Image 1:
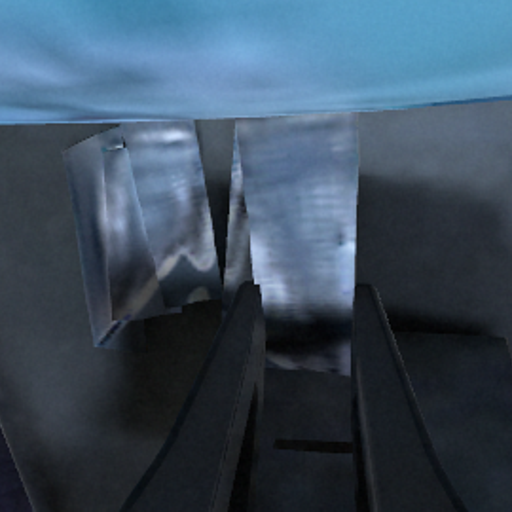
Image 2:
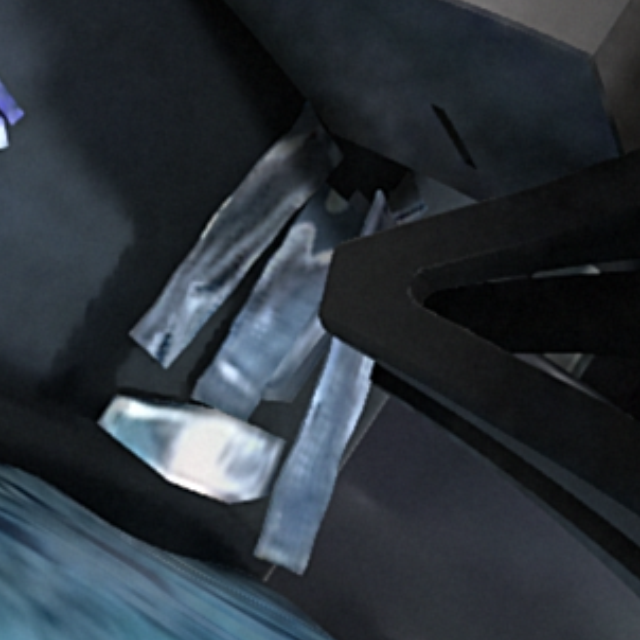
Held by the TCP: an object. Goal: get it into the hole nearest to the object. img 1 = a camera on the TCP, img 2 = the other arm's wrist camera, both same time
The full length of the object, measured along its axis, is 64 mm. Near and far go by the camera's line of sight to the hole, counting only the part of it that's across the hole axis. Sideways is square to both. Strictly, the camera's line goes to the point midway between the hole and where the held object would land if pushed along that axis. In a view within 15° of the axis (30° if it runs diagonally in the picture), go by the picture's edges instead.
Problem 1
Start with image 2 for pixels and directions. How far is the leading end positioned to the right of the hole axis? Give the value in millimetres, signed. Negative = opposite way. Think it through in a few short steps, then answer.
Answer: Leading end at (396, 217), hole at (455, 137)
Gap along the axis ≈ 17.7 mm
Pushed straight in, it lands at (449, 139)
Its miss has a component of 4.0 px to the left
Scale that way ≈ 6.85 px/mm
Offset = 4.0 / 6.85 = 0.6 mm
So: -0.6
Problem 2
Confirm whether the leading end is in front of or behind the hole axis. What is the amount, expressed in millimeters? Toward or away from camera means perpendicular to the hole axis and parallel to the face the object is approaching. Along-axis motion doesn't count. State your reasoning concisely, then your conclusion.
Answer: Image 2: leading end at (396, 217), hole at (455, 137)
Image 1: leading end at (308, 371), hole at (318, 446)
Let g be the gap along the axis, d the offset away from image 2's camera, and s the offset to the right in image 2
s ≈ -0.6 mm
In image 2 it looks 17.3 mm out along the axis: 0.93 g + 0.36 d = 17.3
In image 1 it looks -1.6 mm across the axis (right is positive): -0.82 d - 0.57 s = -1.6
Solving: g = 17.7 mm, d = 2.4 mm
So: 2.4 mm behind
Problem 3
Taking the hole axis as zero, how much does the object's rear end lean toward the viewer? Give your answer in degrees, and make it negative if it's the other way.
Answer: 9
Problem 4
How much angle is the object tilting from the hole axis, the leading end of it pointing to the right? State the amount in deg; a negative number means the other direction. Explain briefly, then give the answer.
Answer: Leading end at (396, 217)
50 mm back along its center line: (306, 490)
If it were straight, that would be at (233, 455)
The difference has a component of 78.4 px to the right
At about 6.66 px/mm, that's 78.4 / 6.66 = 11.8 mm
Its rear end leans asin(11.8 / 50) = 14° that way, so its leading end points to the left
So: -14
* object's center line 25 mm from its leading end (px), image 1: (304, 292)
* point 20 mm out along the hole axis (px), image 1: (316, 369)
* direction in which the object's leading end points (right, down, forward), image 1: [0.06, 0.75, 0.66]
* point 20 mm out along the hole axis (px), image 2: (394, 227)
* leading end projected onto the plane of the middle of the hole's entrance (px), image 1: (310, 438)
